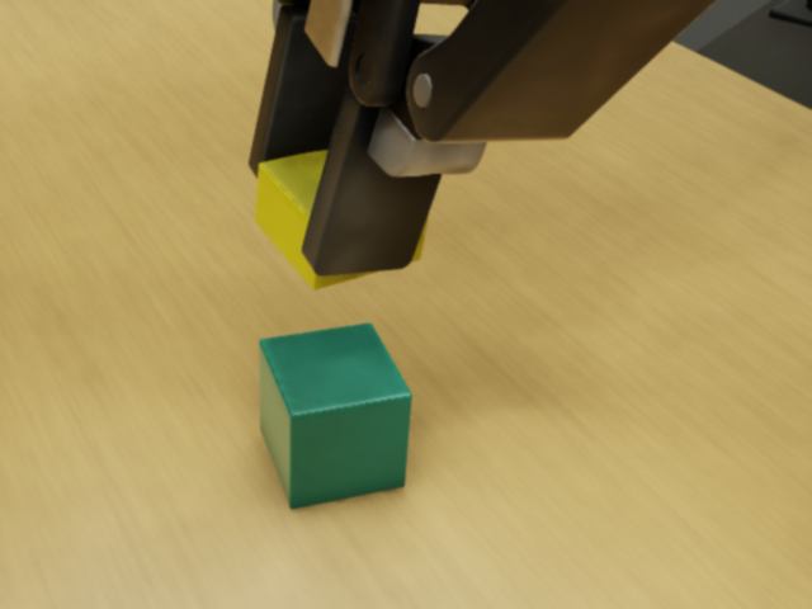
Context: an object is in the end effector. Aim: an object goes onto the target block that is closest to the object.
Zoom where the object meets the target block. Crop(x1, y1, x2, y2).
crop(120, 80, 480, 440)
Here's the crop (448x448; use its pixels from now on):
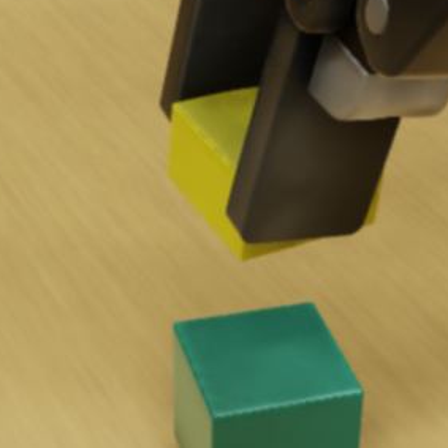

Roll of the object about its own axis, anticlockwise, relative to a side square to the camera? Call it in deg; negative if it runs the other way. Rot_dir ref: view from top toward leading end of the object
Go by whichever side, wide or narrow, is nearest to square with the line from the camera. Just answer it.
35
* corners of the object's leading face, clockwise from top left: [165, 176], [296, 144], [375, 225], [240, 264]
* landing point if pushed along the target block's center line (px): [265, 347]

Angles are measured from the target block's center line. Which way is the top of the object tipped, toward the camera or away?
toward

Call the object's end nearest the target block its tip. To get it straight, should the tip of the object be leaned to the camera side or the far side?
Lean it 6° to the camera side.
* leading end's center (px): [270, 200]
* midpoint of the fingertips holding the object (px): [260, 174]
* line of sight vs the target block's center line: 53 degrees

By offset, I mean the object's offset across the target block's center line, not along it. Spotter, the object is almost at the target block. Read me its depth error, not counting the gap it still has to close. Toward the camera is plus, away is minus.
-2.2 mm

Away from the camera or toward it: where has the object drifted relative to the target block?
Away from it

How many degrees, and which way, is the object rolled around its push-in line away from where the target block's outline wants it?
14° counterclockwise.
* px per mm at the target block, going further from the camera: 3.3
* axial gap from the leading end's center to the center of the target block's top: 30.8 mm
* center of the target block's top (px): [265, 355]
